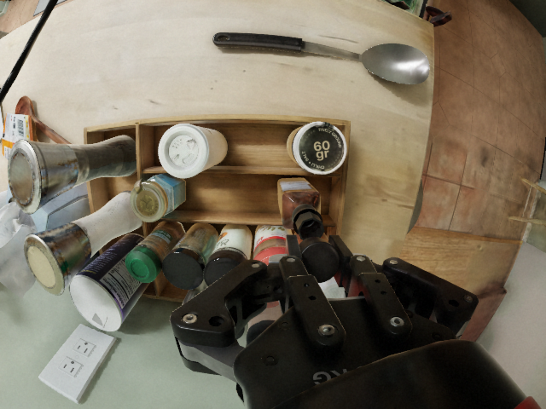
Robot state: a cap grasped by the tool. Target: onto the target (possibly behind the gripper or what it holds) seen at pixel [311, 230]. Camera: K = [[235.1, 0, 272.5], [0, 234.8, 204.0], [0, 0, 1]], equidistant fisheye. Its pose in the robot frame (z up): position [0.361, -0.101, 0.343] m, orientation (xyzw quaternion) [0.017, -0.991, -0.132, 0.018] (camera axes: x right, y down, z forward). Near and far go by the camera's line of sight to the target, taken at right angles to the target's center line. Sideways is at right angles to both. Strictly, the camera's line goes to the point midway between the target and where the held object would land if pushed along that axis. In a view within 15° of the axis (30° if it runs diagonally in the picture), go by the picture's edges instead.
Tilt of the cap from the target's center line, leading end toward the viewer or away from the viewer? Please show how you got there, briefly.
Leading end at (313, 255)
20 mm back along its center line: (319, 263)
If it were straight, that would be at (319, 269)
The difference has a component of 5.4 px toward the viewer
At about 1.35 px/mm, that's 5.4 / 1.35 = 4.0 mm
Its rear end leans asin(4.0 / 20) = 12° that way, so its leading end points away from the viewer
=> Away
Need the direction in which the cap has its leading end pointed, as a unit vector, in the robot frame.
[-0.01, 0.22, -0.98]
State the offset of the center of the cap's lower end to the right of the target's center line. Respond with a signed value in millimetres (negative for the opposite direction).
-5.9
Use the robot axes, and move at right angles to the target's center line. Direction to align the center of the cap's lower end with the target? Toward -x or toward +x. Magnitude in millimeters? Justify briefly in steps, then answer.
Move to the right ≈ 5.9 mm, along [-0.89, -0.46, 0.00]
Move away from the viewer ≈ -5.8 mm, along [-0.46, 0.89, 0.00]
x: 5.9 × -0.89 + -5.8 × -0.46 = -2.6 mm
=> 2.6 mm -x
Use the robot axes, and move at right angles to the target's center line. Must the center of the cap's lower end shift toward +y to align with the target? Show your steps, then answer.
Move to the right ≈ 5.9 mm, along [-0.89, -0.46, 0.00]
Move away from the viewer ≈ -5.8 mm, along [-0.46, 0.89, 0.00]
y: 5.9 × -0.46 + -5.8 × 0.89 = -7.9 mm
=> No
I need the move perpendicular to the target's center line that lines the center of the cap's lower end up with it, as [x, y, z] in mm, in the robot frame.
[-2.6, -7.9, 0.0]
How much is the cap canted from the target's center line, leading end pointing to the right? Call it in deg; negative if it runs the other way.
-5
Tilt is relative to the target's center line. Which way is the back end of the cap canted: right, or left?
It's canted right.
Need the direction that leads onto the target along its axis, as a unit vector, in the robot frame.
[0.00, 0.00, -1.00]
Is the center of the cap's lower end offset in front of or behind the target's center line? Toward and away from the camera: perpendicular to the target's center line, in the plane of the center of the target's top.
Behind
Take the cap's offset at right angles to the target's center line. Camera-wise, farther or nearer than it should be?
Farther
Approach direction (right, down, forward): [-0.03, -0.26, 0.96]
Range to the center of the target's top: 18.5 cm
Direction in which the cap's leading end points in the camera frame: [-0.03, -0.04, 1.00]
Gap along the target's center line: 26.4 mm
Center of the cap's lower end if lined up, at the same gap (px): (318, 244)
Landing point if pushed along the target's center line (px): (307, 239)
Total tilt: 13 deg
